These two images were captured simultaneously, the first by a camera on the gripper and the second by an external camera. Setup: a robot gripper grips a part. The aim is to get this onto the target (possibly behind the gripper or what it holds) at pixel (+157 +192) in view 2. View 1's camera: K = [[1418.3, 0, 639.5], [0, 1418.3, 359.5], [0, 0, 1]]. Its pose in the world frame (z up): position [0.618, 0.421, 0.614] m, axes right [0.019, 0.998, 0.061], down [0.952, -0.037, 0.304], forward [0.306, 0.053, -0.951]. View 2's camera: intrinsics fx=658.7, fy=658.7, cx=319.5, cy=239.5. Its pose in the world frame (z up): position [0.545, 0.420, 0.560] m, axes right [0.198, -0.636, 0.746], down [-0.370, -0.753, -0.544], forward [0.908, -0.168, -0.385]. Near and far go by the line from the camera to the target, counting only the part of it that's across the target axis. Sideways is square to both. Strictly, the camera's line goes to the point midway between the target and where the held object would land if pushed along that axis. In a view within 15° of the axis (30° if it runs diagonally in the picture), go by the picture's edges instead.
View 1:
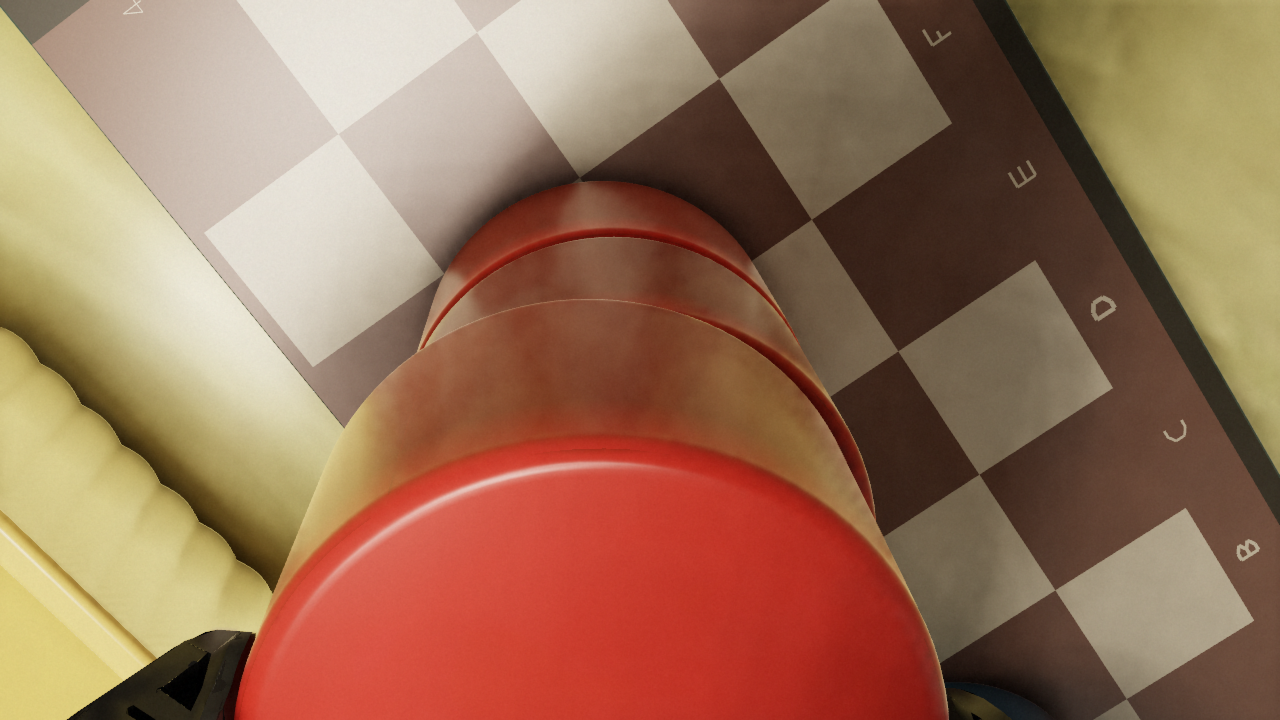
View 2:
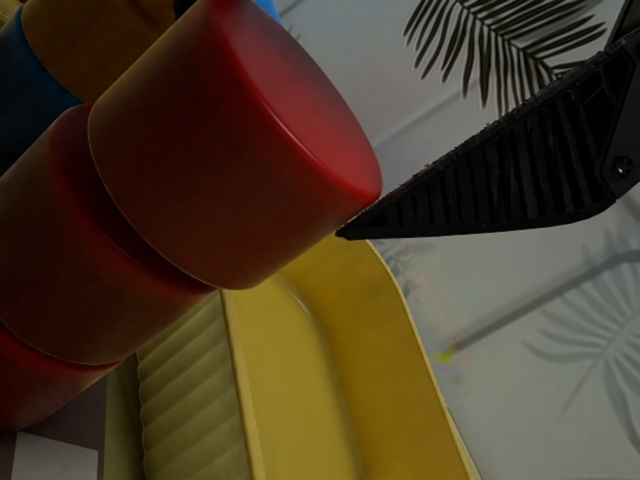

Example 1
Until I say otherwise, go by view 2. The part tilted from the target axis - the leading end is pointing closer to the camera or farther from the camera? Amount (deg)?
closer, 1°

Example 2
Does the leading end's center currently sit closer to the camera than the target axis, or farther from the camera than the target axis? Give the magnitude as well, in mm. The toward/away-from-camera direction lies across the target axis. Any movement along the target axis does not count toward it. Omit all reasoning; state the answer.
closer, 4.8 mm

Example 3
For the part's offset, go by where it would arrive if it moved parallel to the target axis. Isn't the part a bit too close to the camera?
Yes
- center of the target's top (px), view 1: (626, 558)
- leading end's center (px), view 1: (587, 554)
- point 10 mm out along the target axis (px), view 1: (632, 602)
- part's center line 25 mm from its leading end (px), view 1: (592, 693)
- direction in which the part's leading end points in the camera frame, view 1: [-0.05, -0.33, 0.94]
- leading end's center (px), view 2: (185, 192)
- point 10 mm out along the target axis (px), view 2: (185, 167)
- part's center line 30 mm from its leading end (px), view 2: (282, 110)
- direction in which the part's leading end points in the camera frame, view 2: [-0.76, 0.55, 0.36]
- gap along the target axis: 8.3 mm
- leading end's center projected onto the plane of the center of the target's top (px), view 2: (161, 212)
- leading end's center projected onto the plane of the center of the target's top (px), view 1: (585, 520)
